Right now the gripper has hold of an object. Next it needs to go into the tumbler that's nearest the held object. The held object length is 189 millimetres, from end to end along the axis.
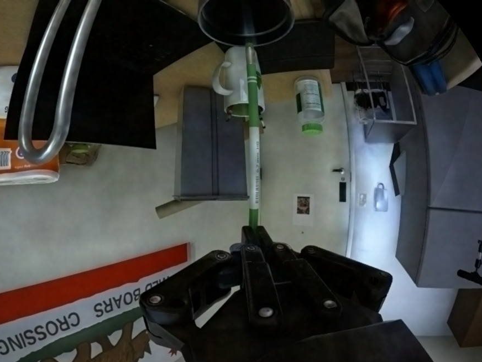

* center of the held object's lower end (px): [249, 43]
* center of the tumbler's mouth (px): [246, 21]
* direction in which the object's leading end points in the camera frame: [-0.03, -0.96, -0.27]
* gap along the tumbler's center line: 28.0 mm
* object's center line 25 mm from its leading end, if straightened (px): [251, 69]
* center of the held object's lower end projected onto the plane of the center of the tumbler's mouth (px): [246, 19]

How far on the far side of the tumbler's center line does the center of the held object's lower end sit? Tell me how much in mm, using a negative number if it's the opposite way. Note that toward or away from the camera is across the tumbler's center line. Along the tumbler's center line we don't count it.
-1.5

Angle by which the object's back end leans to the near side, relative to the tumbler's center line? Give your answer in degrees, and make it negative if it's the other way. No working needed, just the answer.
-9.8

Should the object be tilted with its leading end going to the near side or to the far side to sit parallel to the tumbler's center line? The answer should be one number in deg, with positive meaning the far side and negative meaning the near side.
+9.8

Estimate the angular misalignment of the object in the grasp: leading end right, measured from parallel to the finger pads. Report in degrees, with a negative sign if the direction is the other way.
0.0

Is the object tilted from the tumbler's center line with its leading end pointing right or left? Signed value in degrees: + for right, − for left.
+0.9

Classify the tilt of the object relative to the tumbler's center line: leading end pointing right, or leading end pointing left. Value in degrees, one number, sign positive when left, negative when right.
-0.9
